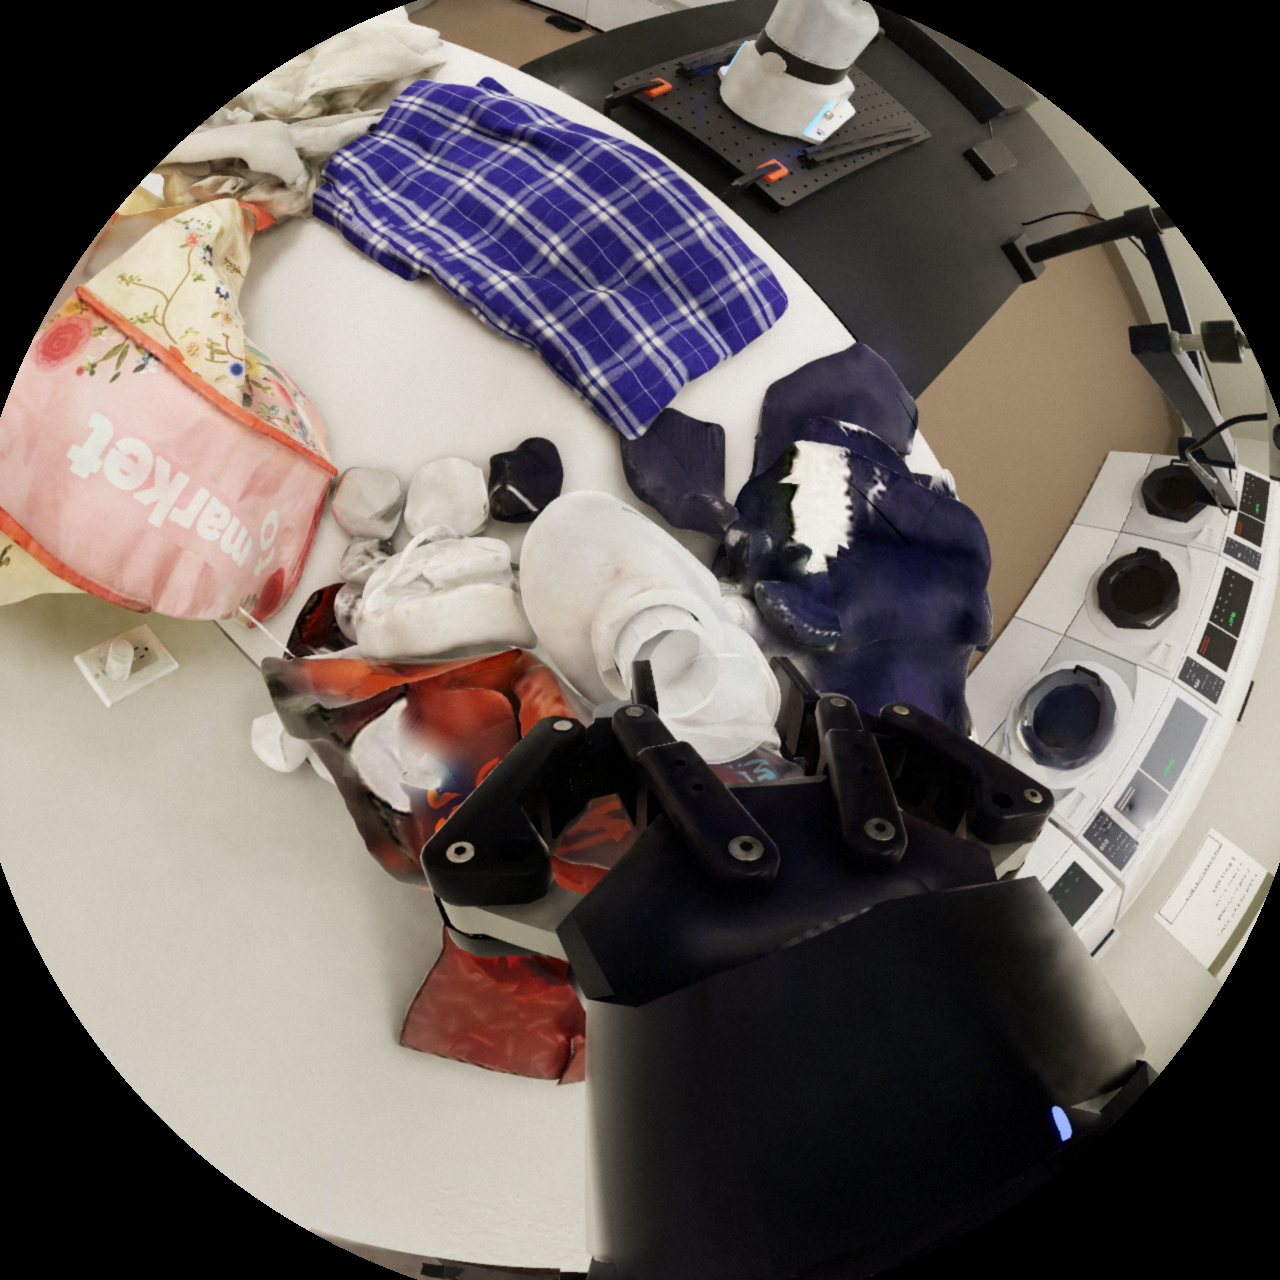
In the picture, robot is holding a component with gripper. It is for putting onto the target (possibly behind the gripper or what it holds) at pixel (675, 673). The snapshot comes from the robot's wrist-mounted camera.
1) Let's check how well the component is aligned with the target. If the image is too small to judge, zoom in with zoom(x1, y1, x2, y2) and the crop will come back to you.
zoom(570, 520, 800, 750)
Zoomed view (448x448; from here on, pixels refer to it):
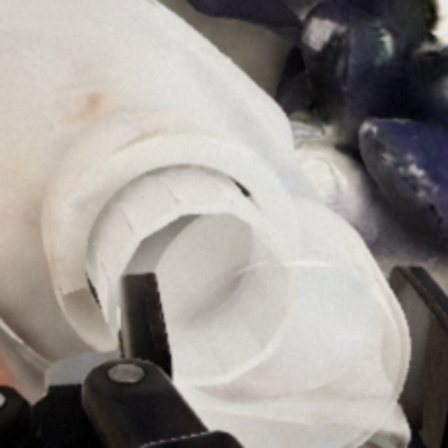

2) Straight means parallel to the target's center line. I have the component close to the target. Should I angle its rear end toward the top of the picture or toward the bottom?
Top

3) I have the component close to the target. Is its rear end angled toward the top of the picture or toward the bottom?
Bottom

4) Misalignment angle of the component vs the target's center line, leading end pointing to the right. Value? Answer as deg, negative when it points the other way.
6

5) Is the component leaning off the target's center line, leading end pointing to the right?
Yes

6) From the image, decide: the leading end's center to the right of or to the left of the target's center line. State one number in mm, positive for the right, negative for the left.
9.9

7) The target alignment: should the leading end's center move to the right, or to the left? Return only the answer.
Left
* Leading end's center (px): (264, 307)
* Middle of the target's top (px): (205, 298)
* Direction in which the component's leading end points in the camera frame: [-0.04, -0.36, 0.93]
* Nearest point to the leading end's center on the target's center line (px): (214, 313)
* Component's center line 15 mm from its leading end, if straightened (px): (288, 338)
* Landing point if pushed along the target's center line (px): (253, 292)
